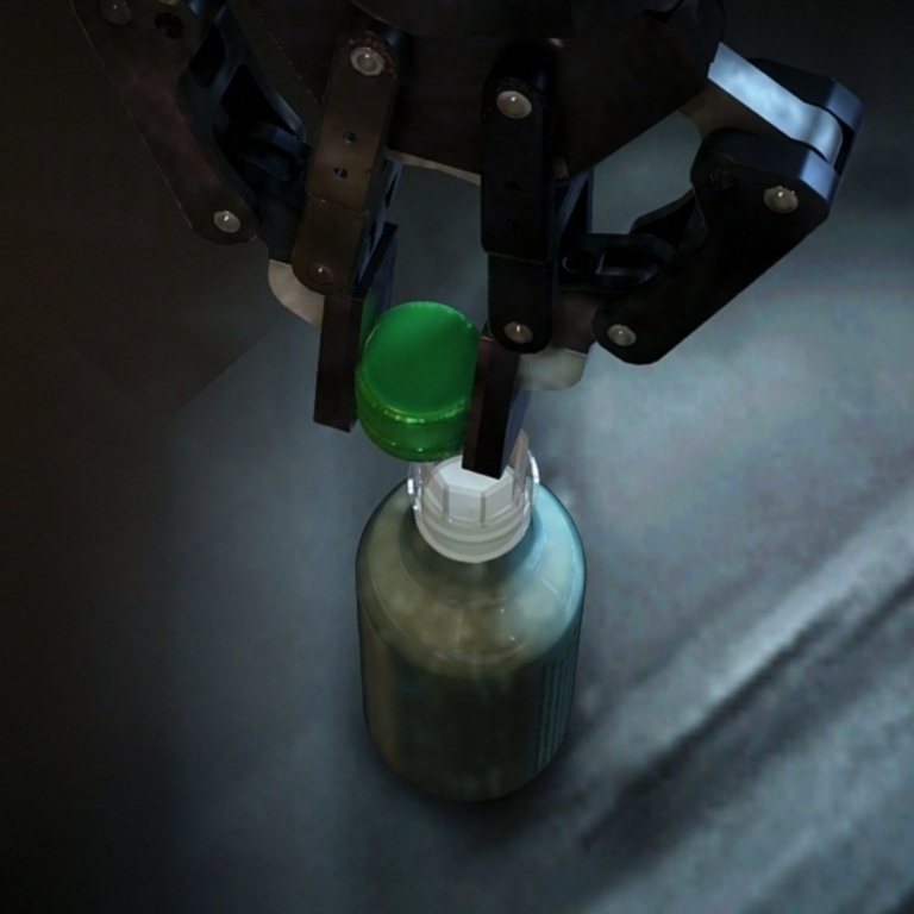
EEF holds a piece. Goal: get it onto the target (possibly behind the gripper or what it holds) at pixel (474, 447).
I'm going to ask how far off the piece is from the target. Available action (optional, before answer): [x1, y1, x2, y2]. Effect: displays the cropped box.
[250, 210, 630, 590]
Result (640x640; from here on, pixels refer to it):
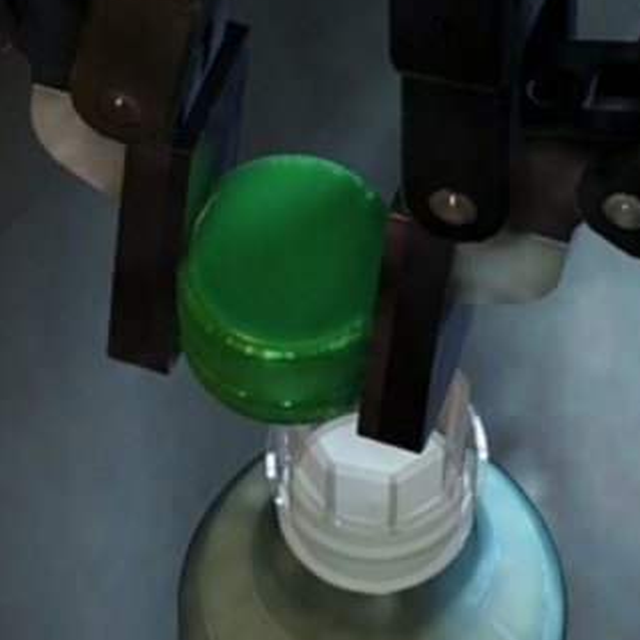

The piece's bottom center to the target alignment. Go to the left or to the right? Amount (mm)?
Right, 10 mm

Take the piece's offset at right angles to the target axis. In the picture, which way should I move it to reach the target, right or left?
right

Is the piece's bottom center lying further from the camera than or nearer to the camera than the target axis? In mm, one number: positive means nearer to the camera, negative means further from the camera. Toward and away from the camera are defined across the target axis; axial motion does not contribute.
-6

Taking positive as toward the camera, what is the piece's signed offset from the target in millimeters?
-6 mm

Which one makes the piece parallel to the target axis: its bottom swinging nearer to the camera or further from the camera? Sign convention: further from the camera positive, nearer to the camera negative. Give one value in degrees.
-0.1

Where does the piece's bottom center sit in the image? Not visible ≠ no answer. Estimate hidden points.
(290, 323)

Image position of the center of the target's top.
(378, 399)

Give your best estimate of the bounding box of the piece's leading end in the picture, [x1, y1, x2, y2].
[178, 220, 403, 426]

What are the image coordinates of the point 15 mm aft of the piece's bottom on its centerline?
(289, 270)

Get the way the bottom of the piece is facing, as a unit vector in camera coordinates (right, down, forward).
[0.00, 0.37, 0.93]

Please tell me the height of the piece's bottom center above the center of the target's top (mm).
7 mm

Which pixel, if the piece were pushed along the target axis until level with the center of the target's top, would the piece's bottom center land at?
(290, 346)
